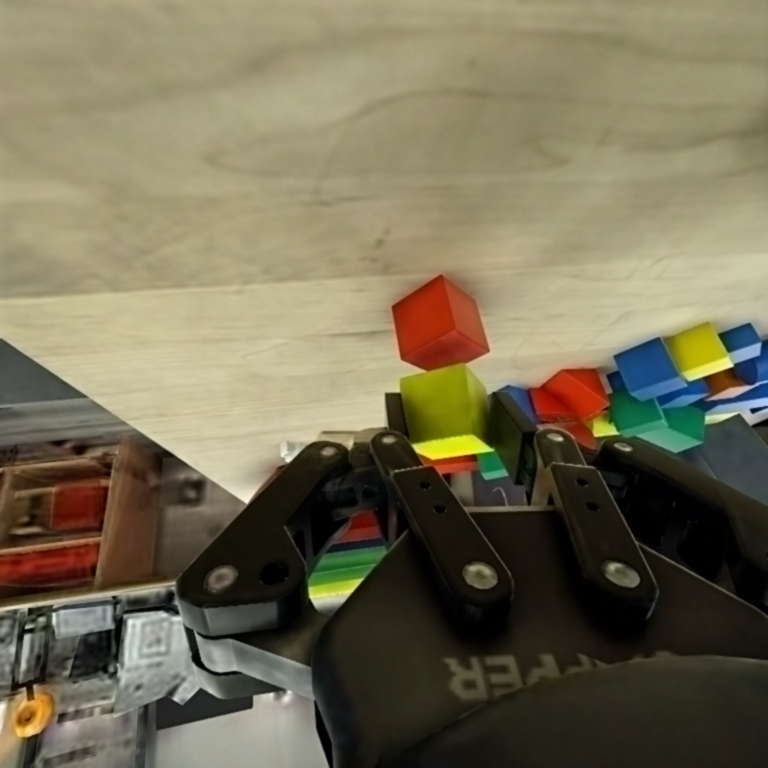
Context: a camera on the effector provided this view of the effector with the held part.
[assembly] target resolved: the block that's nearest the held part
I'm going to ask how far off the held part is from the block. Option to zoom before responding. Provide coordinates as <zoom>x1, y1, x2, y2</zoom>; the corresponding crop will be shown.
<zoom>320, 300, 510, 490</zoom>
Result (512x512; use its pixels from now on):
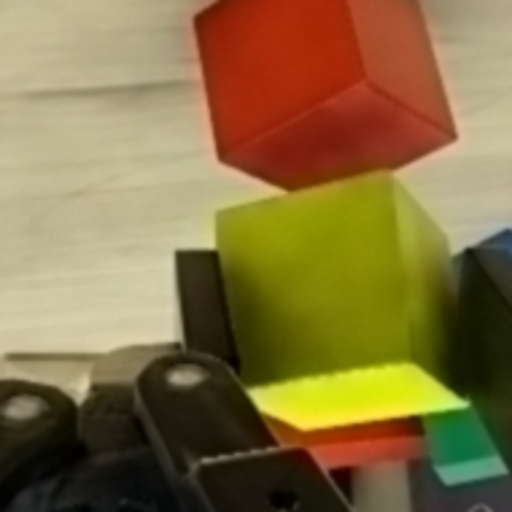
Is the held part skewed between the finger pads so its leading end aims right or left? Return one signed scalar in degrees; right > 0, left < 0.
-0.2
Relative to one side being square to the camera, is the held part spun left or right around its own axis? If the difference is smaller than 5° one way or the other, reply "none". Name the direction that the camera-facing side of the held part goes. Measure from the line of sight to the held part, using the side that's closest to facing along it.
Left
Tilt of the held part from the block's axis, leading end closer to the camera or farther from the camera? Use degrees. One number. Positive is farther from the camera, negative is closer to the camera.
-0.1
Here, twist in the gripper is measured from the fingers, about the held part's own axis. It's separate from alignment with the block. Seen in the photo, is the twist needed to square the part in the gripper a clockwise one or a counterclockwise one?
It's a clockwise twist.
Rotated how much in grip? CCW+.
+31.1°
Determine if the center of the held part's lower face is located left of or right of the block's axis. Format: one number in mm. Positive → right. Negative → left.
-3.4
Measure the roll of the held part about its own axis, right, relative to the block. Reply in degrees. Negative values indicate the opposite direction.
12.3
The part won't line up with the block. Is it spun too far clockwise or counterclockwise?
It's spun 12.3° too far clockwise.
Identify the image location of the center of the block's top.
(340,152)
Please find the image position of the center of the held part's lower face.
(334,222)
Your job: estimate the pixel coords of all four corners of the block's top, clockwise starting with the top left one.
(214,163), (366,81), (462,141), (319,208)
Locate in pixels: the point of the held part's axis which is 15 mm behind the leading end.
(342,311)
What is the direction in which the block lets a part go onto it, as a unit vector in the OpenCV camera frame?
[-0.14, -0.90, 0.42]
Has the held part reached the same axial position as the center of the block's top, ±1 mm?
No
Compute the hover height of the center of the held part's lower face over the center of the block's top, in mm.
12.1
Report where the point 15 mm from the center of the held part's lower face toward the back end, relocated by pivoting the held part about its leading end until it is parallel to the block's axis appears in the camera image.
(353,309)
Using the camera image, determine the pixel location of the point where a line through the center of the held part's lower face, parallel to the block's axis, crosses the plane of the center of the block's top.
(319,156)
